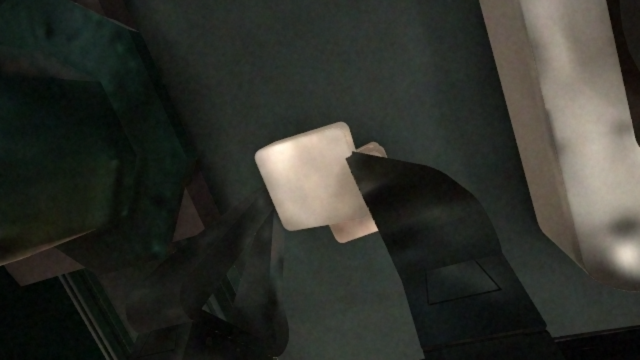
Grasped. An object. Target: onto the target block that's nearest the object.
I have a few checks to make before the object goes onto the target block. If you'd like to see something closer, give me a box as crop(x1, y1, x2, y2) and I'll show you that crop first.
crop(150, 40, 410, 300)
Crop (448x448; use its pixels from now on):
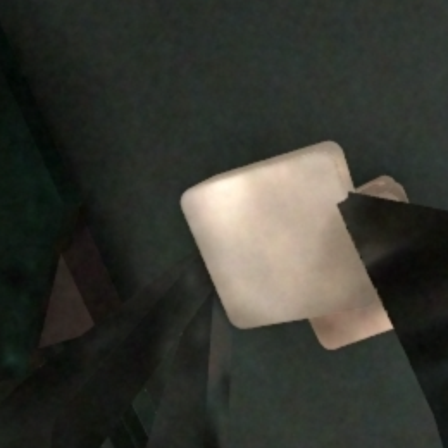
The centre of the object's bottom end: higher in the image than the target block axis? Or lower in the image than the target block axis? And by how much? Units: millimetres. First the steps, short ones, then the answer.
Leading end at (292, 226), target block at (356, 276)
Gap along the axis ≈ 7.2 mm
Pushed straight on, it lands at (298, 220)
Its miss has a component of 51.6 px toward the top of the picture
Scale that way ≈ 3.19 px/mm
Offset = 51.6 / 3.19 = 16.2 mm
So: 16.2 mm higher
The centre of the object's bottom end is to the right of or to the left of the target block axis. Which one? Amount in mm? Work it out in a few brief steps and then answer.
Leading end at (292, 226), target block at (356, 276)
Gap along the axis ≈ 7.2 mm
Pushed straight on, it lands at (298, 220)
Its miss has a component of 58.6 px to the left
Scale that way ≈ 3.27 px/mm
Offset = 58.6 / 3.27 = 17.9 mm
So: 17.9 mm left
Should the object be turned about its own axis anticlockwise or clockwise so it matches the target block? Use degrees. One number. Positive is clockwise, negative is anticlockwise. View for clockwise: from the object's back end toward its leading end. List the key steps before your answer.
Across its leading end, its midline runs from (268, 157) to (313, 289)
Matched to the target block, that would run from (256, 162) to (325, 285)
So it's rolled about 11° clockwise
So: -11
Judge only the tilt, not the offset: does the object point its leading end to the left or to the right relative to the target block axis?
Left
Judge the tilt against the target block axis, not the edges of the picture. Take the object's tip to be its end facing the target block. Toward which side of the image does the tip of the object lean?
Left
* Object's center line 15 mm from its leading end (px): (282, 242)
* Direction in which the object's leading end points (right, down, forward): [0.16, -0.31, 0.94]
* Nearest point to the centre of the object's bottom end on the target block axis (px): (352, 285)
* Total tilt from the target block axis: 8 degrees
